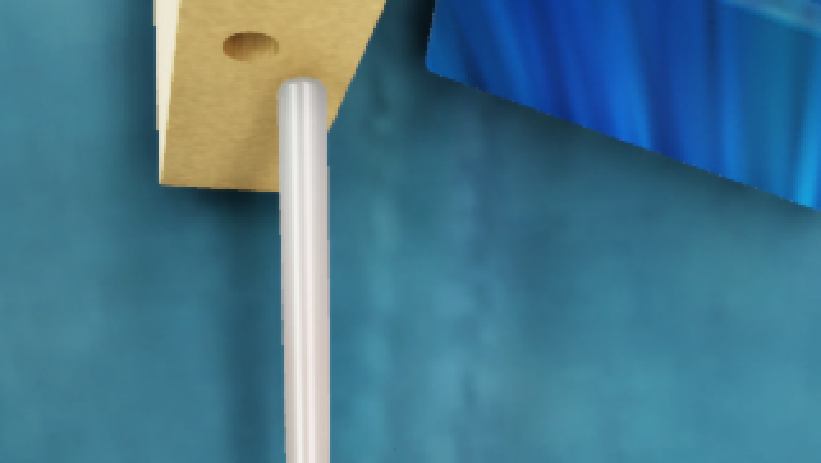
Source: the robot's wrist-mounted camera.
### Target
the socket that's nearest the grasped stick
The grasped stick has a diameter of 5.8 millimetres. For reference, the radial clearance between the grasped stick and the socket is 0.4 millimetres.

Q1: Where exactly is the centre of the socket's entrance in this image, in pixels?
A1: (250, 47)
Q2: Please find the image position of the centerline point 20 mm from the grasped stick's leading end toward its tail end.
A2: (305, 265)
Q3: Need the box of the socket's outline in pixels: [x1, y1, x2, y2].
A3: [221, 31, 279, 62]
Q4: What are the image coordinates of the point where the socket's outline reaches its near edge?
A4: (249, 31)
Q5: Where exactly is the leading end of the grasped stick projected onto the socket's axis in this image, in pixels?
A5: (251, 66)
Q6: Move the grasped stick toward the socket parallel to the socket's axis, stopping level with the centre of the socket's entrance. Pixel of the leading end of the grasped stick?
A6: (302, 65)
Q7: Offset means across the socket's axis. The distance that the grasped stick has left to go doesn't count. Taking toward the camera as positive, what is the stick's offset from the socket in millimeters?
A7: -3.9 mm
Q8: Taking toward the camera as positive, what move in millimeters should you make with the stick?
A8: 3.9 mm
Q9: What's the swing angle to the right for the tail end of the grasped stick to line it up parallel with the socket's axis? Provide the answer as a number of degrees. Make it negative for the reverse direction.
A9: -0.6
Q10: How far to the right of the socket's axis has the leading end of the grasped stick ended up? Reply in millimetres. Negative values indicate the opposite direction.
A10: 6.0
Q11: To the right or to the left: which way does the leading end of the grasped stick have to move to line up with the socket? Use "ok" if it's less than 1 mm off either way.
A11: Left
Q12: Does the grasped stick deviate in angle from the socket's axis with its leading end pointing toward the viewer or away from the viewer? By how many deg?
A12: 8.0° toward
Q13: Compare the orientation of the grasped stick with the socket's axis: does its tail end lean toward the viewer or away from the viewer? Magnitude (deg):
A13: 8.0° away
